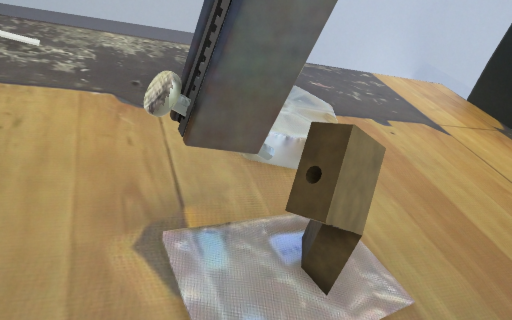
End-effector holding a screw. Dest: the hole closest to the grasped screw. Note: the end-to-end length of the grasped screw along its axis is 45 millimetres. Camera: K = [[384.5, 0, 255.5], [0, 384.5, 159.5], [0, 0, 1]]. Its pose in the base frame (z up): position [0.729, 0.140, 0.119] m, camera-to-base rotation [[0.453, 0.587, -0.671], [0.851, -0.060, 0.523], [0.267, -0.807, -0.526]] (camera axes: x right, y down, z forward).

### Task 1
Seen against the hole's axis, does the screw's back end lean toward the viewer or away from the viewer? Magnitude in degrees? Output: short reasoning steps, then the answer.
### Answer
If it were straight, the screw would be seen about 44° from end-on
It's seen about 47° from end-on
Its back end leans 47 - 44 = 3° away from the viewer, so its leading end points toward the viewer
Answer: Away, 3°
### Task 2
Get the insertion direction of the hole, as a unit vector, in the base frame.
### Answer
[0.00, 0.90, -0.43]
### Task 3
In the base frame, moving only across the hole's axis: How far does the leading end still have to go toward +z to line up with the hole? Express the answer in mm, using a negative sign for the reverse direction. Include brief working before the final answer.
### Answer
Move toward the bottom of the picture ≈ -0.2 mm, along [0.31, -0.41, -0.86]
Move away from the viewer ≈ 0.1 mm, along [-0.95, -0.13, -0.28]
z: -0.2 × -0.86 + 0.1 × -0.28 = 0.1 mm
Answer: 0.1
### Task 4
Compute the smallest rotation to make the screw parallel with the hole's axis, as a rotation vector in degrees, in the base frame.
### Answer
[2, 1, 3]
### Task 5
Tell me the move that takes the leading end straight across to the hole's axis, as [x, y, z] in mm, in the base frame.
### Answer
[-0.1, 0.1, 0.2]
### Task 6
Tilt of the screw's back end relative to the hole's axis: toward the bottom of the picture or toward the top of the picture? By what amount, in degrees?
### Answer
Up, 2°
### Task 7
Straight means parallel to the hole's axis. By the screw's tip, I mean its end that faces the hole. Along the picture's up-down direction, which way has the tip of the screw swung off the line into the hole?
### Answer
Downward
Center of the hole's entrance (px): (313, 174)
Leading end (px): (269, 154)
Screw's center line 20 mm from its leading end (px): (227, 130)
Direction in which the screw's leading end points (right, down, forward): [0.66, 0.35, 0.67]
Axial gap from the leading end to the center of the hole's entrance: 26.4 mm
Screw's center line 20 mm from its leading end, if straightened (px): (227, 133)
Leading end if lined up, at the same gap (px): (270, 153)
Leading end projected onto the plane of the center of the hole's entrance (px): (313, 175)
